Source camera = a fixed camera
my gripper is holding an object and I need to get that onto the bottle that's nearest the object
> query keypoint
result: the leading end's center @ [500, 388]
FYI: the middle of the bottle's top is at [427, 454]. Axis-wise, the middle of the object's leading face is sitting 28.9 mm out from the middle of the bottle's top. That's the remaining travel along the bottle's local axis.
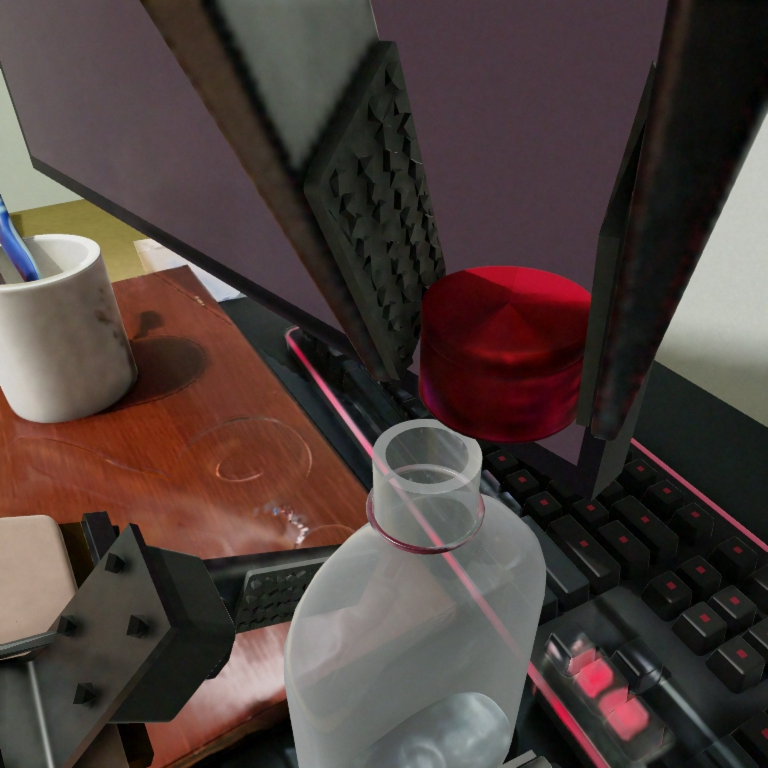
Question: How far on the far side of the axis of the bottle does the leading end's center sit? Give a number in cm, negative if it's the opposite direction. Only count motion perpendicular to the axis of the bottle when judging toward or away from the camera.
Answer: -1.20
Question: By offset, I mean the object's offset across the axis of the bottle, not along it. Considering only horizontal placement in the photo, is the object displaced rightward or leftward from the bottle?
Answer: It's displaced rightward.
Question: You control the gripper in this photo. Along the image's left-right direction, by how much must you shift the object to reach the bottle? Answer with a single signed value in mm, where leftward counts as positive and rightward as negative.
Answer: +13.8 mm
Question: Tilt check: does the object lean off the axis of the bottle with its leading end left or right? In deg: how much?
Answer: 0°
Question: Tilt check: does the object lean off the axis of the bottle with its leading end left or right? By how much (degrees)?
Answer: 0°
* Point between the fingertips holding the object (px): [506, 343]
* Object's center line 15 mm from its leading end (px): [507, 317]
